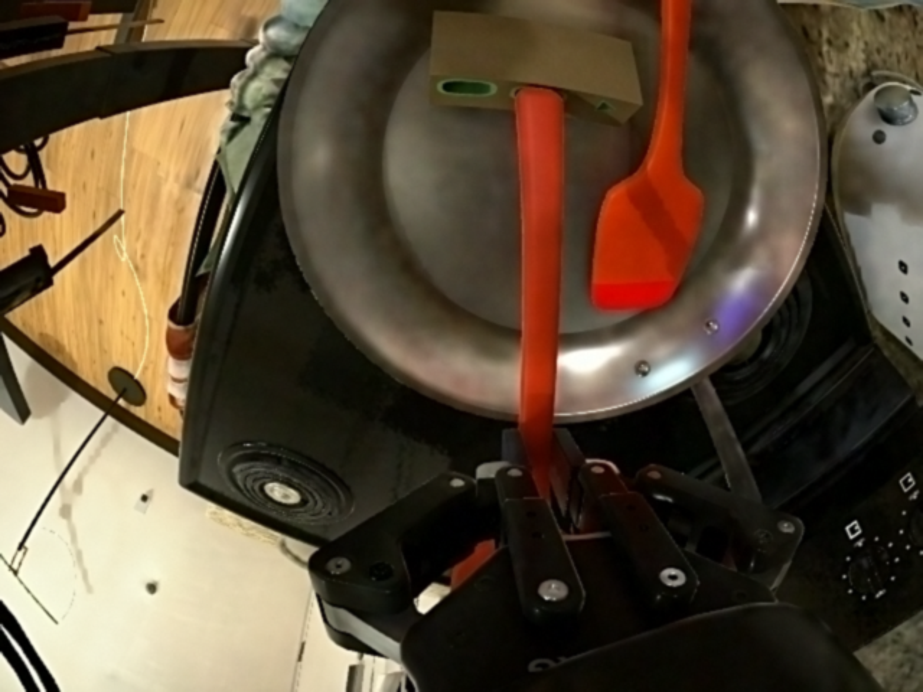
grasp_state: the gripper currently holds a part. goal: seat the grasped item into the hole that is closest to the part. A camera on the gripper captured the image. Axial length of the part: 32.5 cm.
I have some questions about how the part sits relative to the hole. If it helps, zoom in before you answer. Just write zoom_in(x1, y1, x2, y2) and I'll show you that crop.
zoom_in(450, 20, 690, 260)
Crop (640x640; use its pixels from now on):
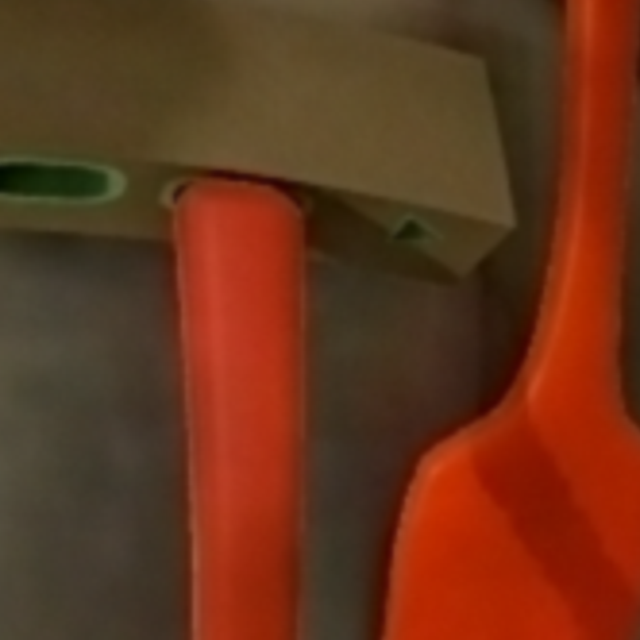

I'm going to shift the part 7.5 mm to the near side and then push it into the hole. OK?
Not yet. That move goes the wrong way. Tilt the part's back end 6.6° to the near side, pivoting on its leading end. Move the part 7.5 mm to the far side. Then slide it straight in.

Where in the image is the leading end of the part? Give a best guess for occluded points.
(237, 187)

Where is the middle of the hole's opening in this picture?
(237, 201)

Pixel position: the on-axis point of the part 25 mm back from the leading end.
(242, 328)

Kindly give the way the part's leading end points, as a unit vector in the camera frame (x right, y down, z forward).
[0.01, -0.99, -0.15]

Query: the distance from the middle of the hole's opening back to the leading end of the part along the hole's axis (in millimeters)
2.3

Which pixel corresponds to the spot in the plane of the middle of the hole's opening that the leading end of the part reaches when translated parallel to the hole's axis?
(236, 176)

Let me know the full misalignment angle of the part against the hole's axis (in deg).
6.6
